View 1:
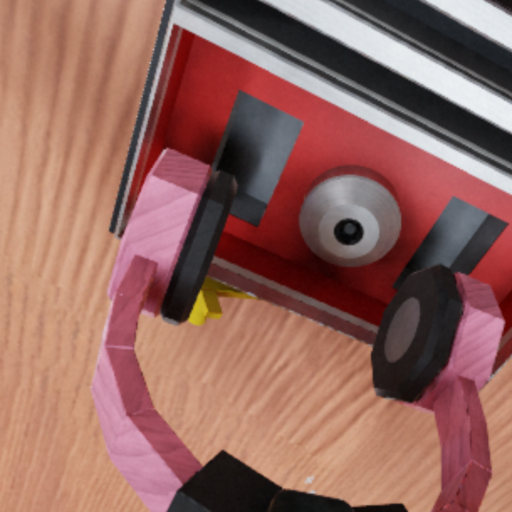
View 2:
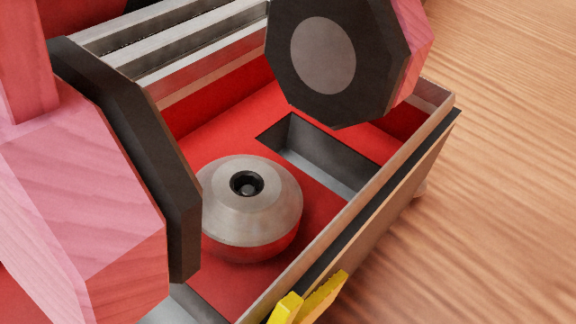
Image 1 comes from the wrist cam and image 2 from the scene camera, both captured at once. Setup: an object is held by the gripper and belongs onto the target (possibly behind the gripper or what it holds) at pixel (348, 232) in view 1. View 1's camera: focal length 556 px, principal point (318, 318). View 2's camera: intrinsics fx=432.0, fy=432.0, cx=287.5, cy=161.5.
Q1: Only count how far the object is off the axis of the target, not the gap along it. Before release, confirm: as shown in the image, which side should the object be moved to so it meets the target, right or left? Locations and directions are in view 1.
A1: Right
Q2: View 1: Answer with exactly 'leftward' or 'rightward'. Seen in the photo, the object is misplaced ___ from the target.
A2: leftward
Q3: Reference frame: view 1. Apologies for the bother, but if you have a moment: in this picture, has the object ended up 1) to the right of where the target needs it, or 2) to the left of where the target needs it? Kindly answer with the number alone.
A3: 2
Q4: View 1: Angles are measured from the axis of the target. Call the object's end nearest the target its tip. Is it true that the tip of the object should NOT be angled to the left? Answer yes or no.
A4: yes
